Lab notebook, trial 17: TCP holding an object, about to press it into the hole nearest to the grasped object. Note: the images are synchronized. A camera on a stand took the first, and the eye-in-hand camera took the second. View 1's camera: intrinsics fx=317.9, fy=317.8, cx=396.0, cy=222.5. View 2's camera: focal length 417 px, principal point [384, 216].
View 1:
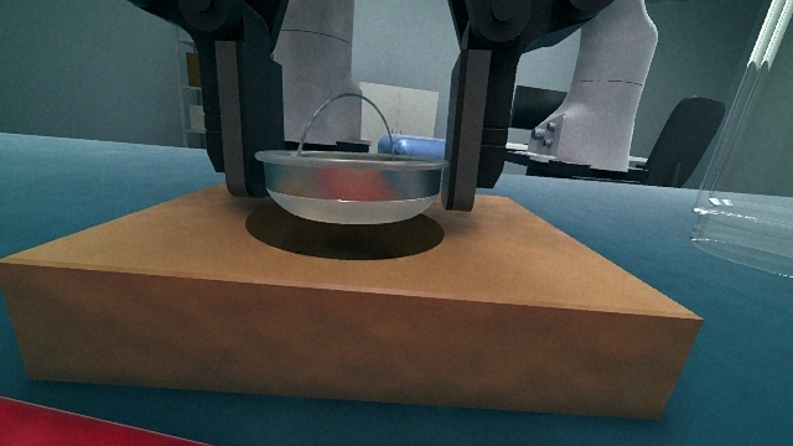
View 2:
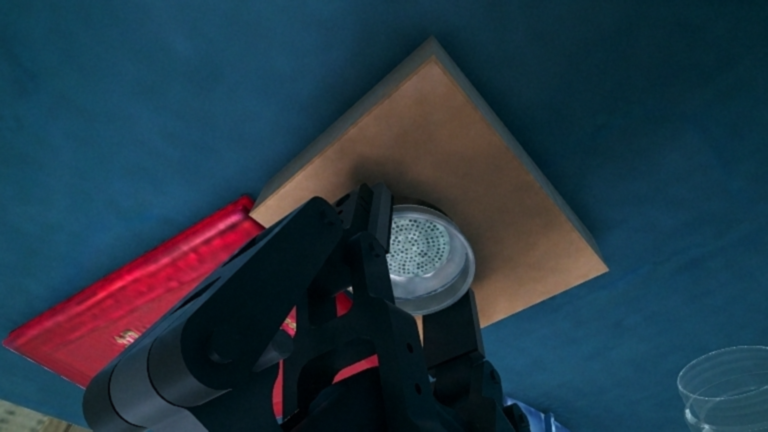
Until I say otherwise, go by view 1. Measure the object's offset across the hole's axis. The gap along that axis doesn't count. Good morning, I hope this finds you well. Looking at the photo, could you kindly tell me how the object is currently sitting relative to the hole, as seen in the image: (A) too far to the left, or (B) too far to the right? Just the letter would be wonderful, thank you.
B
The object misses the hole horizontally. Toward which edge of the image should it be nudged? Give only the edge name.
left
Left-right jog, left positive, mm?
1.3 mm
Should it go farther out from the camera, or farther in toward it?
Farther in toward the camera, 4.7 mm.
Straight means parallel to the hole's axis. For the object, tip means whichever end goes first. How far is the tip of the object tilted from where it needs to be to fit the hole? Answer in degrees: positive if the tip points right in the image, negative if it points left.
+3°
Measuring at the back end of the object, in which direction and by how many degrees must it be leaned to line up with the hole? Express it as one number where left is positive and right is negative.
-3°
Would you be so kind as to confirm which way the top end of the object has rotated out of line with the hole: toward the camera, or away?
Away
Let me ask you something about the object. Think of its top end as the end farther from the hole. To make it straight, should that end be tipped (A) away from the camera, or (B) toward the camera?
B
